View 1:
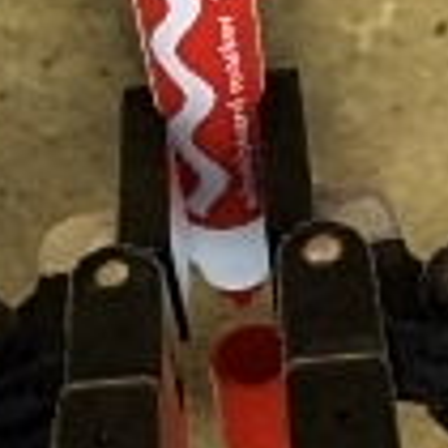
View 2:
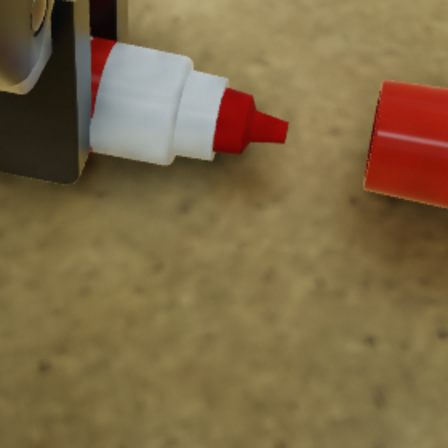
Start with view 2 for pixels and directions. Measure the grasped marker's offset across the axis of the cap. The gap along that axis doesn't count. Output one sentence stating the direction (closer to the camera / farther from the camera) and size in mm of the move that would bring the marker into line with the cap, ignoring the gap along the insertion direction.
Move it 1.7 mm closer to the camera.

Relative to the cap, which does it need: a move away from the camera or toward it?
toward

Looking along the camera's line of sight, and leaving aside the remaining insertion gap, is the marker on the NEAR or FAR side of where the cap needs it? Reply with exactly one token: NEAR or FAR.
FAR

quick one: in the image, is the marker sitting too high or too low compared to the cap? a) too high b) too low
b

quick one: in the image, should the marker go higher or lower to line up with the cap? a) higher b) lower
a
